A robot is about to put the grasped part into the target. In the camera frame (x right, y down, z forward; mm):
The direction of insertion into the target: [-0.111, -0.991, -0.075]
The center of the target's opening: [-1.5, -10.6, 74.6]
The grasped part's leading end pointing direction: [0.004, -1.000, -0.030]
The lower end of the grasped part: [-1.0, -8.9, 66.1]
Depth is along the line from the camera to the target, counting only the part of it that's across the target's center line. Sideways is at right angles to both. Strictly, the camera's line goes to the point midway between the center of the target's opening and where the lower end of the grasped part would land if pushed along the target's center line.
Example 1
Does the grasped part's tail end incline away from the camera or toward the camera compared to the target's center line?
Toward

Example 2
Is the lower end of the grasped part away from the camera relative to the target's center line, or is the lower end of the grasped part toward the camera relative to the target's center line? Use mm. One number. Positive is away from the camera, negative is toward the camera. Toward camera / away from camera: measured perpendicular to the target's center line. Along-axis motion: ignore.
-8.6

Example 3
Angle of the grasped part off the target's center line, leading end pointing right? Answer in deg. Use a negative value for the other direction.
7
